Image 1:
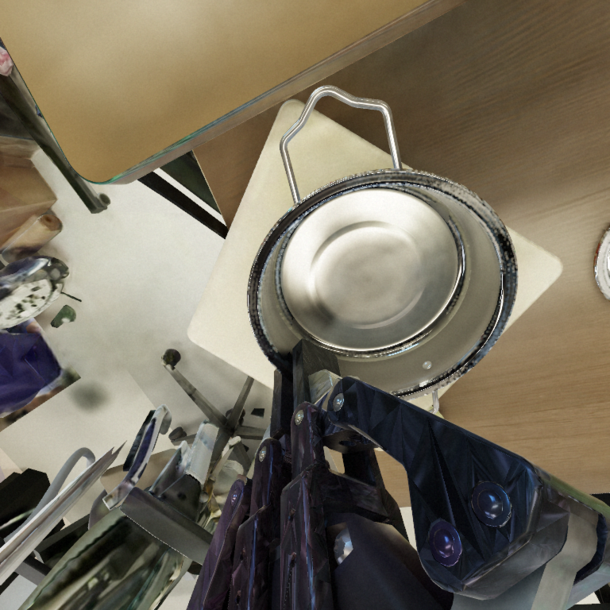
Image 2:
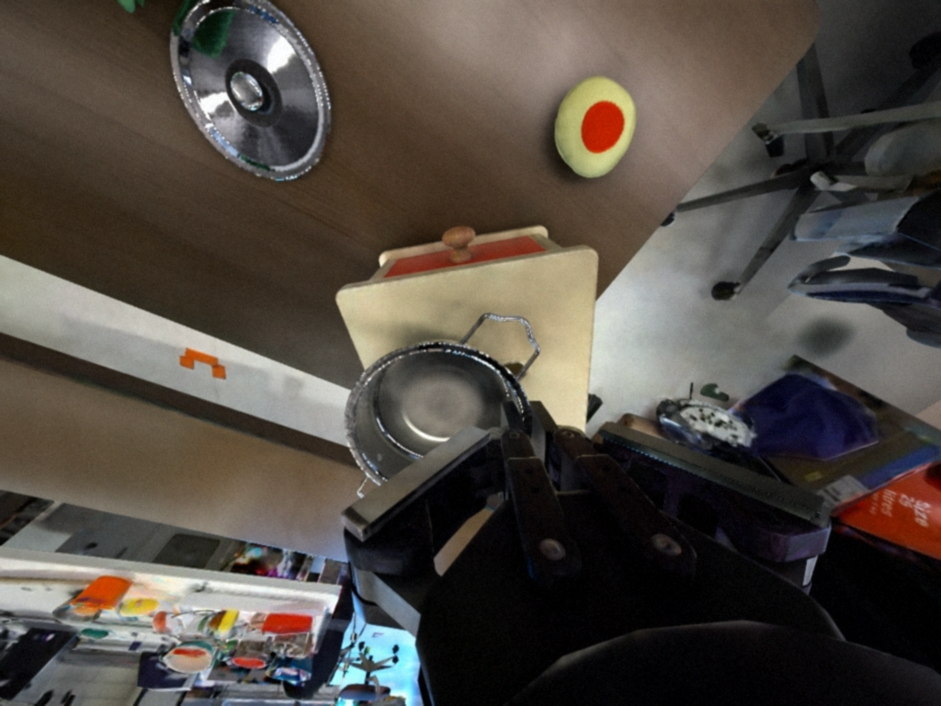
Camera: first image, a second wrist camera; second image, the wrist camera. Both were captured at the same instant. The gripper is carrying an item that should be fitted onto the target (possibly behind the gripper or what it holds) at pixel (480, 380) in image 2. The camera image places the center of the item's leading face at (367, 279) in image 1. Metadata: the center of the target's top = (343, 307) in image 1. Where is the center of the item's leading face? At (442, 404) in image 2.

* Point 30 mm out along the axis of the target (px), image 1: (337, 331)
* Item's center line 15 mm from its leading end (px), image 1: (372, 294)
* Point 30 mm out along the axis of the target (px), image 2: (484, 410)
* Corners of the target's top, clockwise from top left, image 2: (329, 293), (600, 247), (585, 440), (403, 465)
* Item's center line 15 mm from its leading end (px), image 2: (441, 417)
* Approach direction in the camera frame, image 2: [-0.03, -0.52, 0.85]
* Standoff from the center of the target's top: 18 mm
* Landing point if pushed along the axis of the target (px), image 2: (444, 386)
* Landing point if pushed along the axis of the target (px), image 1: (368, 268)
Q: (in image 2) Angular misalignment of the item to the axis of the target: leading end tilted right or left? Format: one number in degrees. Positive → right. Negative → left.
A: 0
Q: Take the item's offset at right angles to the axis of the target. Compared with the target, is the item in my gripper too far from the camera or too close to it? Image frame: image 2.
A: It's too far from the camera.
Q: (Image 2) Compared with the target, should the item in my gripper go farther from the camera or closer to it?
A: It should go closer to the camera.
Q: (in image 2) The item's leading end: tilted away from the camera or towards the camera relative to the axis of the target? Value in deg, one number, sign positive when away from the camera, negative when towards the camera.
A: 12
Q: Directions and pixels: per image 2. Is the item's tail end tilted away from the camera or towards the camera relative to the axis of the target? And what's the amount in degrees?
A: Towards, 12 degrees
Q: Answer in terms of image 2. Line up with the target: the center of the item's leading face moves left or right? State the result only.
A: Right
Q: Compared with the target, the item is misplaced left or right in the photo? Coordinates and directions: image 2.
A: Left
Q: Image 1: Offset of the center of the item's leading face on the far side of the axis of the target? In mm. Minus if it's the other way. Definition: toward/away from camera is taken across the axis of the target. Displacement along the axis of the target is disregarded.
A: -24
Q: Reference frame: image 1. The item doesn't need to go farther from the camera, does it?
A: Yes, it does.
